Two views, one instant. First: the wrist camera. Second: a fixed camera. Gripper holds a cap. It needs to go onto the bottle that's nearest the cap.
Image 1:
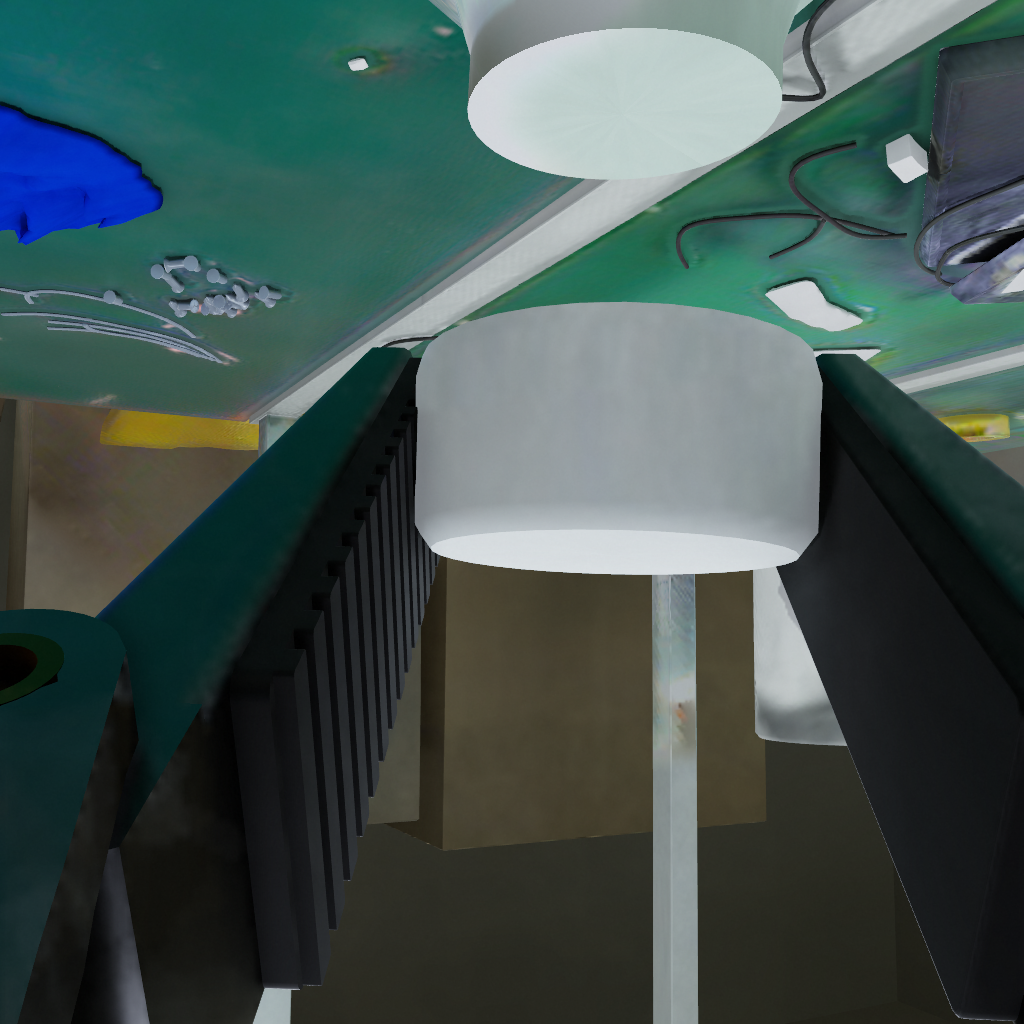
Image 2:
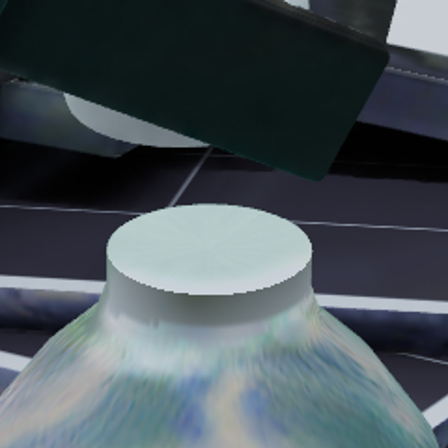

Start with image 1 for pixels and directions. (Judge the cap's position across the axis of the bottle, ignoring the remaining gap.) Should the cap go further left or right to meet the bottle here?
right

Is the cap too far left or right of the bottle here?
left

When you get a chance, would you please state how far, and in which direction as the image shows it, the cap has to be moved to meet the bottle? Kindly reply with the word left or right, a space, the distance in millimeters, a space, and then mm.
right 1 mm

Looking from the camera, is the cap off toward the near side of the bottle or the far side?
Near side

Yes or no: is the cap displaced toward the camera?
Yes

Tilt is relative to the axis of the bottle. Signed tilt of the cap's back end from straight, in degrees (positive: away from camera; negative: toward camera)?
-3°

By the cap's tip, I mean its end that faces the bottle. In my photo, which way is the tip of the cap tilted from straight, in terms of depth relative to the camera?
Away from the camera

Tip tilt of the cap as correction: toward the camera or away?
As correction, the tip should be tilted 3° toward the camera.
